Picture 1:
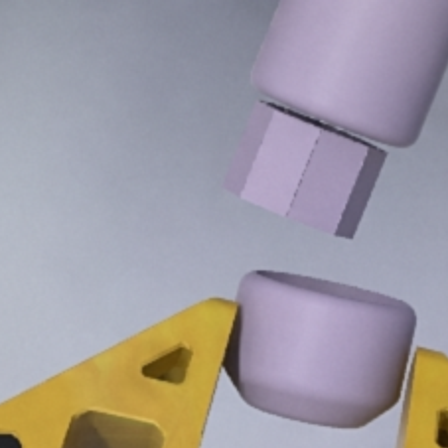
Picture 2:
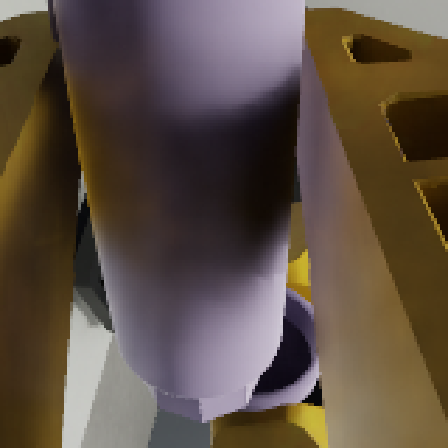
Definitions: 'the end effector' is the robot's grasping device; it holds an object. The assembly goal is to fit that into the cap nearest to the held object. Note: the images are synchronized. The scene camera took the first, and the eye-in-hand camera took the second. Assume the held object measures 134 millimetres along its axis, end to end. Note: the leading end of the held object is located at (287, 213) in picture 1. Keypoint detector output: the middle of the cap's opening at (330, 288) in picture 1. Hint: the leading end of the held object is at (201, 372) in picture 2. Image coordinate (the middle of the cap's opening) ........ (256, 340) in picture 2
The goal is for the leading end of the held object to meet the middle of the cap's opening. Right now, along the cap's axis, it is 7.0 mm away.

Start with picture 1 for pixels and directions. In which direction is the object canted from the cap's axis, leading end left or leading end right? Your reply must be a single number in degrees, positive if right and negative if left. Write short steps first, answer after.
Leading end at (287, 213)
20 mm back along its center line: (350, 58)
If it were straight, that would be at (323, 50)
The difference has a component of 28.2 px right
At about 8.37 px/mm, that's 28.2 / 8.37 = 3.4 mm
Its back end leans asin(3.4 / 20) = 10° that way, so its leading end points left
=> -10

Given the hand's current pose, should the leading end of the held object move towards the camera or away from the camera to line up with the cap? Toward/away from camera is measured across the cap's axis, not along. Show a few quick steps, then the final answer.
Picture 1: leading end at (287, 213), cap at (330, 288)
Picture 2: leading end at (201, 372), cap at (256, 340)
Let g be the gap along the axis, d the offset away from picture 1's camera, and s the offset to the right in picture 1
s ≈ -7.0 mm
In picture 1 it looks 7.7 mm out along the axis: 1.0 g + 0.08 d = 7.7
In picture 2 it looks -7.2 mm across the axis (right is positive): -0.99 d - 0.13 s = -7.2
Solving: g = 7.0 mm, d = 8.2 mm
=> Towards

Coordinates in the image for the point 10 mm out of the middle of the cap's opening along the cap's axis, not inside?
(349, 206)

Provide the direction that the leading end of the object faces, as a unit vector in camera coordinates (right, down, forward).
[-0.37, 0.92, 0.12]

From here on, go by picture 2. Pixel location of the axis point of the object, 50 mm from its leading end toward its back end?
(189, 180)

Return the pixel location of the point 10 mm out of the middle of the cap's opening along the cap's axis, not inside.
(258, 321)

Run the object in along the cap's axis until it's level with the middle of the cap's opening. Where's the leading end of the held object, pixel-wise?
(202, 383)

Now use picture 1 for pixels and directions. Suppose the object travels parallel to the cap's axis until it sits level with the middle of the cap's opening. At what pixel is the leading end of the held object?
(274, 270)

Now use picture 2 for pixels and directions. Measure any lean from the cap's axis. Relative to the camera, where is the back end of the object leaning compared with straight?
Away from the camera
